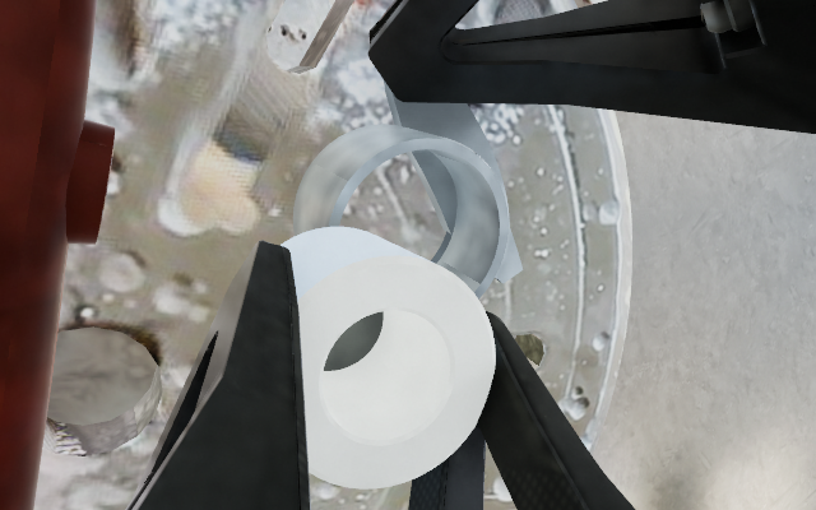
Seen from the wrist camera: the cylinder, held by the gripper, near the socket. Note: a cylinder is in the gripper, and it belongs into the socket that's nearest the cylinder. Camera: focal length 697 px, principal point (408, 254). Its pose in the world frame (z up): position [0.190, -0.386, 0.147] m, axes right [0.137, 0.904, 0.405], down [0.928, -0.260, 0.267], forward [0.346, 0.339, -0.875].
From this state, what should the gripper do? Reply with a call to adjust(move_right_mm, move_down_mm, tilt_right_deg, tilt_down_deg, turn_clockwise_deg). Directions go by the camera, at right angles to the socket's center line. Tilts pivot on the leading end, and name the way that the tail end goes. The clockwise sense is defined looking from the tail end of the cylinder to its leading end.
adjust(20.4, -11.7, 3, 6, 0)
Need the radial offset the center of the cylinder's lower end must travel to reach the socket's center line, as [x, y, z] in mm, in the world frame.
[-8.5, 21.9, 0.0]
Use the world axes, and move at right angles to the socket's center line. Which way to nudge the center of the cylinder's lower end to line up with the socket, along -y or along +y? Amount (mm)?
+y, 21.9 mm
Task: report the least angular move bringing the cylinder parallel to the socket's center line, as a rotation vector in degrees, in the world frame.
[-2, 6, 0]
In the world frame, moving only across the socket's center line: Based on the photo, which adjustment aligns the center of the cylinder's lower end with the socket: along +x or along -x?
-x
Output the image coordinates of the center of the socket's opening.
(422, 239)
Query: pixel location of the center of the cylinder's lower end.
(331, 318)
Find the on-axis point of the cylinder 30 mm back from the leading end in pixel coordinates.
(384, 372)
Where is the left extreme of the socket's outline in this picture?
(336, 249)
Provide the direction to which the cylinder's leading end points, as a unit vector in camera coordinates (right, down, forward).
[-0.35, -0.17, 0.92]
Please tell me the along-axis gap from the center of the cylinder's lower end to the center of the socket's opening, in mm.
4.6 mm
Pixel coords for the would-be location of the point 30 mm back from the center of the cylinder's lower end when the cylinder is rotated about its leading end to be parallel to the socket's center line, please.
(395, 390)
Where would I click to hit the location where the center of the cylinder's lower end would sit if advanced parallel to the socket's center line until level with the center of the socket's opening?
(324, 310)
